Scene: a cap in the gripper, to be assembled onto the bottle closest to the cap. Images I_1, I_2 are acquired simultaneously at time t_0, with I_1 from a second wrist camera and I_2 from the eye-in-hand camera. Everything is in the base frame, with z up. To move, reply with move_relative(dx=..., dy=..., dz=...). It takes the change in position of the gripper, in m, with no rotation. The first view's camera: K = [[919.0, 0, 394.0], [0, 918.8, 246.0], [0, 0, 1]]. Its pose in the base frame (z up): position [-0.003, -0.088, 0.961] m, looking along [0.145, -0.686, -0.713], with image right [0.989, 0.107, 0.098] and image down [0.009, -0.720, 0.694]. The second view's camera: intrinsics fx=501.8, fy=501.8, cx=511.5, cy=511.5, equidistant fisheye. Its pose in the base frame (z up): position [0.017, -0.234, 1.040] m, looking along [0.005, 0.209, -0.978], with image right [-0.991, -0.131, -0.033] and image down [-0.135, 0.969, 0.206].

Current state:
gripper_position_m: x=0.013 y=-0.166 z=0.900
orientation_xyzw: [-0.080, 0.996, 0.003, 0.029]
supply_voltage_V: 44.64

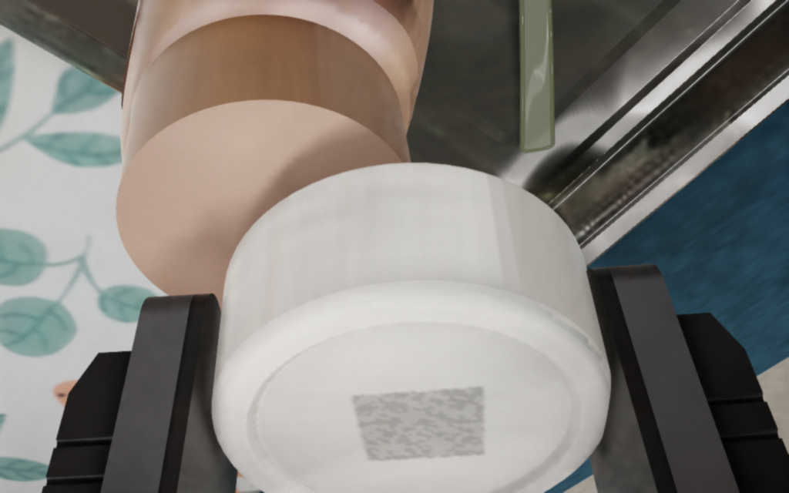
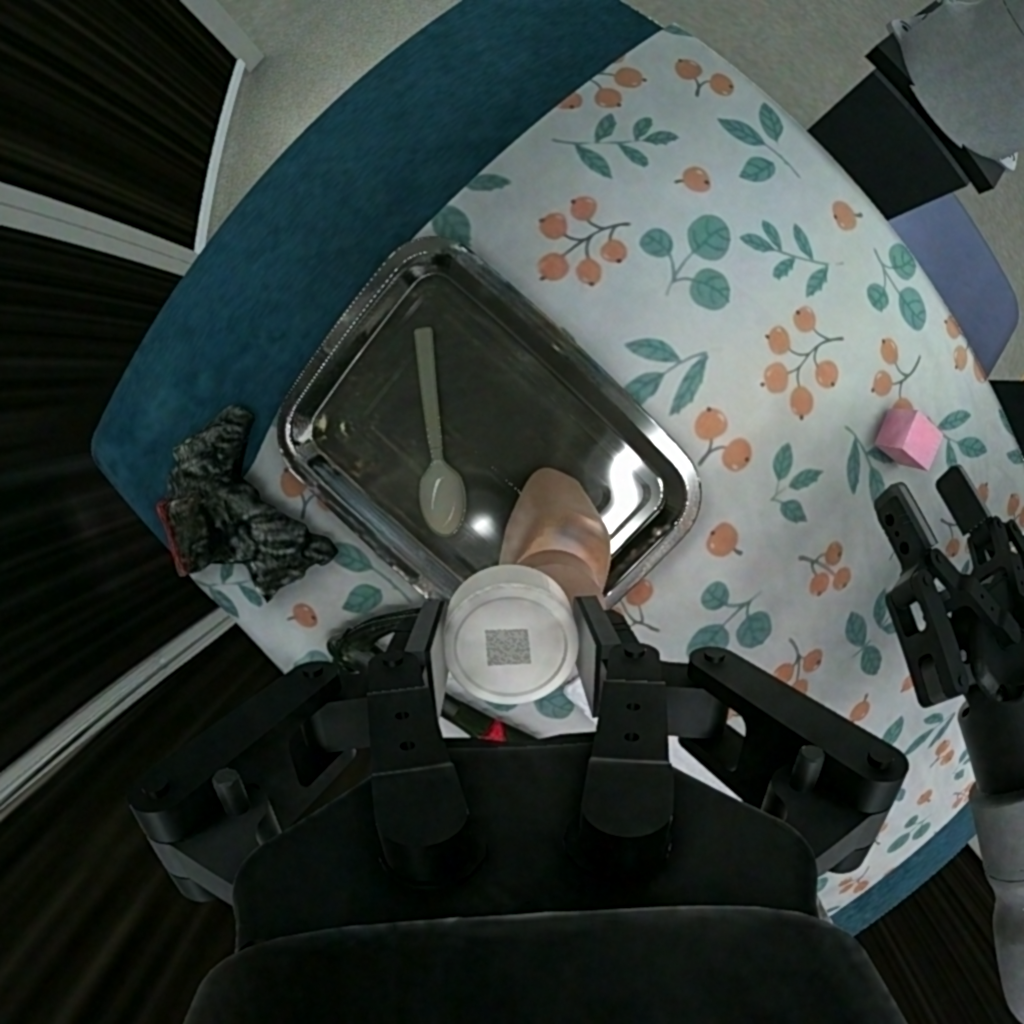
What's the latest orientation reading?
[-0.080, 0.996, 0.003, 0.029]
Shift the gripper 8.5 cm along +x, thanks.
move_relative(dx=0.085, dy=0.000, dz=0.000)
